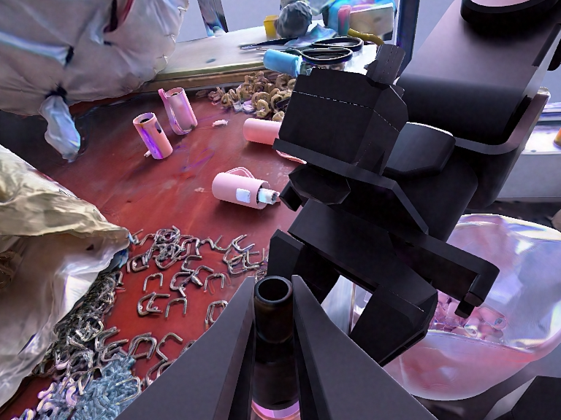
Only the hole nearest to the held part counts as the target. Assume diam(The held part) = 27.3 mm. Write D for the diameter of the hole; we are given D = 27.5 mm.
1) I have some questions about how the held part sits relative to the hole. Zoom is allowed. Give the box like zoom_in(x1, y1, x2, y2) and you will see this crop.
zoom_in(180, 230, 370, 420)
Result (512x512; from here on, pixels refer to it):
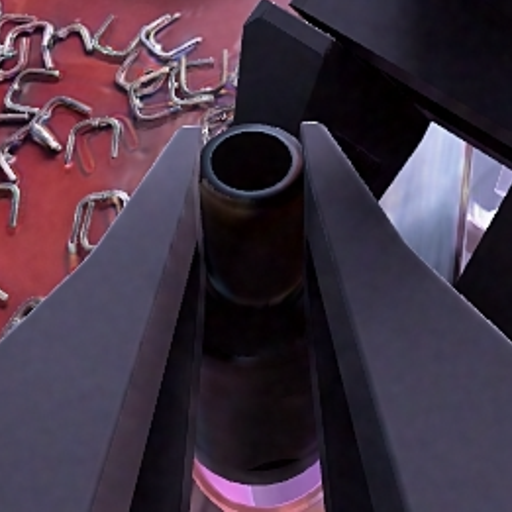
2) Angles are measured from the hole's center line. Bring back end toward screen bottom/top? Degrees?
Toward screen bottom, 15.1°
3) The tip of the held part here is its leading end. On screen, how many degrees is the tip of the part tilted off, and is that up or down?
15.1°, down
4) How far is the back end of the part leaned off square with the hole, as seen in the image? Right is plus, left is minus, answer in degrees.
9.1°
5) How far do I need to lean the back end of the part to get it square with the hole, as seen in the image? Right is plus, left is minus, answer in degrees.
-9.1°
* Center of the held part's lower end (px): (259, 395)
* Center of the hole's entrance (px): (267, 404)
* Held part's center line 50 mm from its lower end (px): (251, 175)
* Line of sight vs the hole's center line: 17.5°
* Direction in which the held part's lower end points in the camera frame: [0.01, 0.86, 0.51]
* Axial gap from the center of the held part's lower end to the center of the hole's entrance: 5.1 mm
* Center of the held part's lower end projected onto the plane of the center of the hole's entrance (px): (264, 404)
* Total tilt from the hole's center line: 17.7°
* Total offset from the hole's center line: 0.4 mm
